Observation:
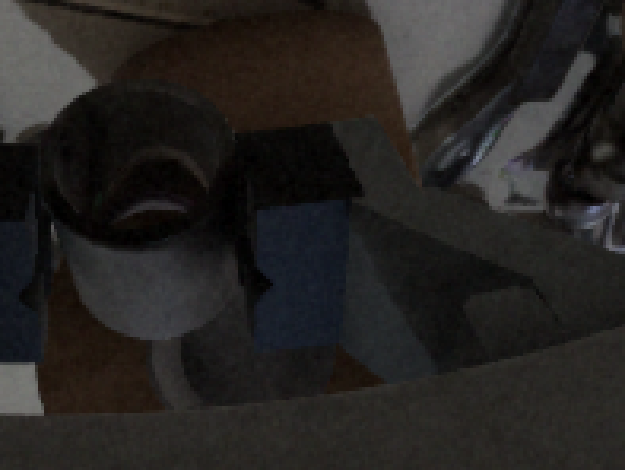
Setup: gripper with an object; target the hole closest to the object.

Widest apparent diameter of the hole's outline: 176 px
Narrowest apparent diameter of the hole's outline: 164 px
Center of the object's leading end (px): (157,266)
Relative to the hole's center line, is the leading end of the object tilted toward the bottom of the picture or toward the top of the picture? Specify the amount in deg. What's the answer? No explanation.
Down, 22 degrees
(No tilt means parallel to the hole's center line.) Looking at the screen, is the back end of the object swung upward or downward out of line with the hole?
upward
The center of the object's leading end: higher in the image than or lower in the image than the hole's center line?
Higher
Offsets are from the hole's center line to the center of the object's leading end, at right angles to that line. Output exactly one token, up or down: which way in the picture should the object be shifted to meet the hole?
down
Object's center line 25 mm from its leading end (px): (137,163)
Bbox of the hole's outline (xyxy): [152, 268, 328, 434]
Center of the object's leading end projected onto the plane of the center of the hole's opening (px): (186,272)
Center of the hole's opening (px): (239,351)
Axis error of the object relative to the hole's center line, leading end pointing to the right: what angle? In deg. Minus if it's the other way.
-10
